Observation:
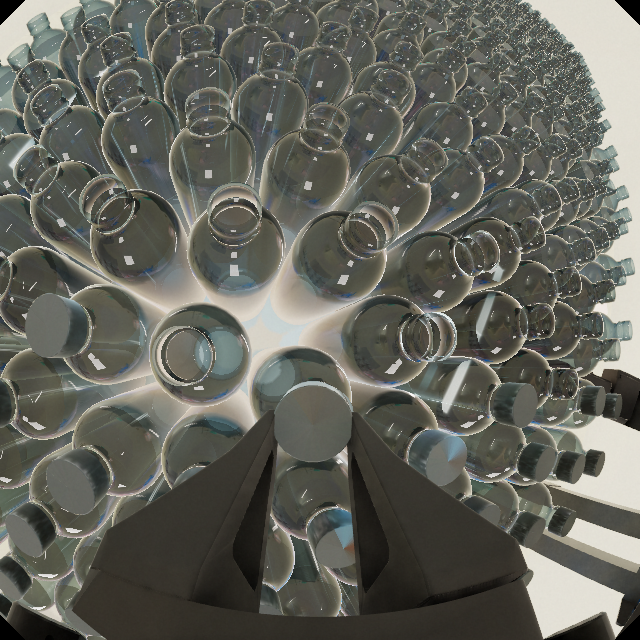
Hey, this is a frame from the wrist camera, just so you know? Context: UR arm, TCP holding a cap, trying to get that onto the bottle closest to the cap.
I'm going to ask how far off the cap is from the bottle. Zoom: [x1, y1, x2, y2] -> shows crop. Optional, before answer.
[270, 340, 430, 500]
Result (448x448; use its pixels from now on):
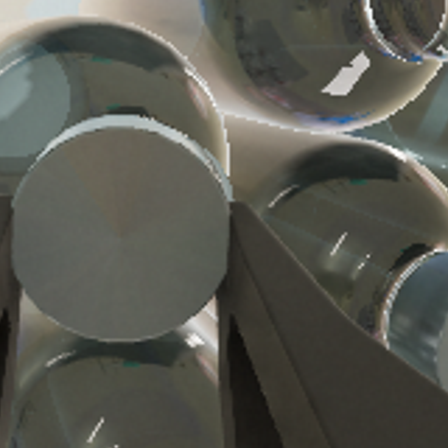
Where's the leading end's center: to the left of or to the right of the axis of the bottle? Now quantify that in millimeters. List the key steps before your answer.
Leading end at [120, 211], bottle at [158, 213]
Gap along the axis ≈ 6.3 mm
Pushed straight on, it lands at [111, 203]
Its miss has a component of 47.4 px to the left
Scale that way ≈ 6.48 px/mm
Offset = 47.4 / 6.48 = 7.3 mm
So: 7.3 mm left
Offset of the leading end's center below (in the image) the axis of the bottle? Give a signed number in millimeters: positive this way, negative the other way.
-2.0
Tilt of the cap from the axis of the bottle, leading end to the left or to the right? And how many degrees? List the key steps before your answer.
Leading end at [120, 211]
10 mm back along its center line: [120, 226]
If it were straight, that would be at [138, 227]
The difference has a component of 17.4 px to the left
At about 7.48 px/mm, that's 17.4 / 7.48 = 2.3 mm
Its rear end leans asin(2.3 / 10) = 13° that way, so its leading end points to the right
So: 13° right
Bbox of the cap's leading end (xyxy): [22, 115, 218, 303]
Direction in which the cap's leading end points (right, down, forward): [-0.02, 0.12, 0.99]
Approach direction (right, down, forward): [-0.25, 0.10, 0.96]
